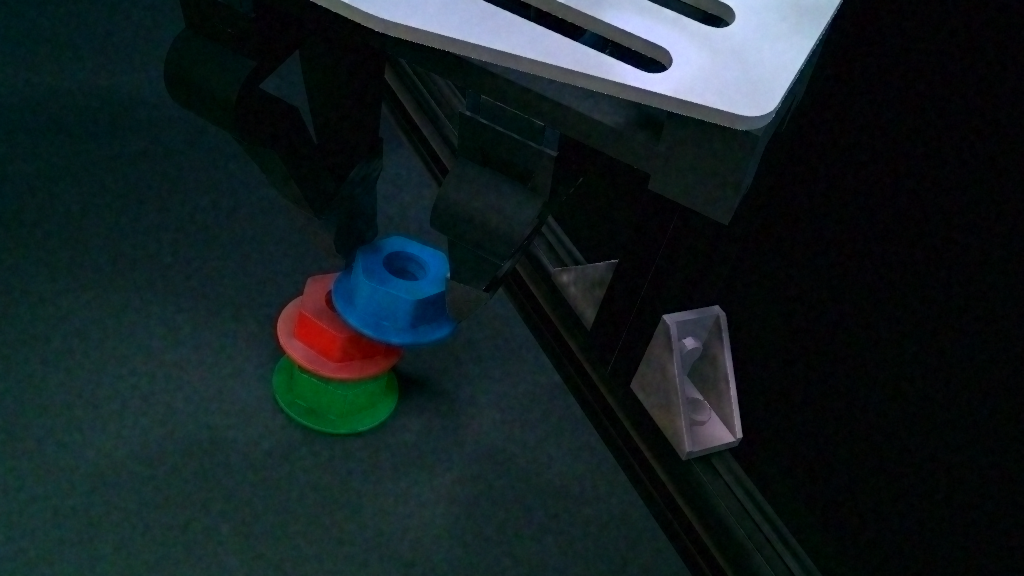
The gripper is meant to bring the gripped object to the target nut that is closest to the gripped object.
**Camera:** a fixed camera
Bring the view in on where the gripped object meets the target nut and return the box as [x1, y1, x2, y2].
[240, 100, 580, 440]
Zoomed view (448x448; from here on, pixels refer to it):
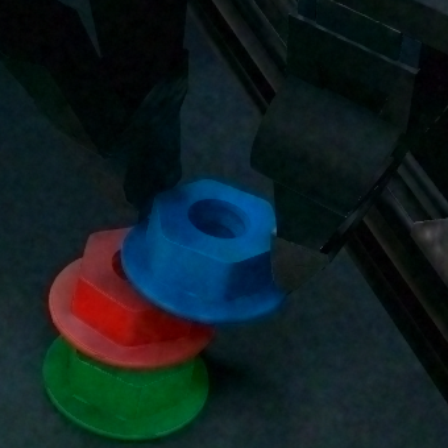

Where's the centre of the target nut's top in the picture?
[142, 265]

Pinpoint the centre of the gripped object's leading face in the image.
[206, 269]

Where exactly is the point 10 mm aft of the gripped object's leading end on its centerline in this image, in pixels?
[216, 229]

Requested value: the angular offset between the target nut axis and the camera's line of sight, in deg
48 degrees

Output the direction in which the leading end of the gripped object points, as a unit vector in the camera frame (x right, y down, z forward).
[-0.26, 0.78, 0.58]

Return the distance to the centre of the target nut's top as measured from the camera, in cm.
28.6 cm

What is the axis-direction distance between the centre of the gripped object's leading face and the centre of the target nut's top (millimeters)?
4.1 mm

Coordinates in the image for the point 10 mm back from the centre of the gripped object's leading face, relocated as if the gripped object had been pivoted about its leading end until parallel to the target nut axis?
[215, 231]

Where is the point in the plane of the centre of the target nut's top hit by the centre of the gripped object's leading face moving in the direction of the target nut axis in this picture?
[202, 284]

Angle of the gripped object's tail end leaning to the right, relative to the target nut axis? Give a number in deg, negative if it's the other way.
0

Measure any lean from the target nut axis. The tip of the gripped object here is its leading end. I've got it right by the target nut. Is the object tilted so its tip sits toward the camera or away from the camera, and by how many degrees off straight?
Tip toward the camera, 4°

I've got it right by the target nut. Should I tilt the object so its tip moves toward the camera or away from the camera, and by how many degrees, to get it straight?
Tip away from the camera, 4°

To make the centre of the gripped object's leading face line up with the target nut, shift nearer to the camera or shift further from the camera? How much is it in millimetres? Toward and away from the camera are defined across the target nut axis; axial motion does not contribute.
further, 1.6 mm

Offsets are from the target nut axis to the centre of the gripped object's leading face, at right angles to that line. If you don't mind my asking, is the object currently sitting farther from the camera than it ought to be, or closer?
closer

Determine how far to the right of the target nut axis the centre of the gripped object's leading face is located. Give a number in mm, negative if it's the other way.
12.5

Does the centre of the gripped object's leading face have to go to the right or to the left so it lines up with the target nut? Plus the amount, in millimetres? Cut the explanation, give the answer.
left, 12.5 mm
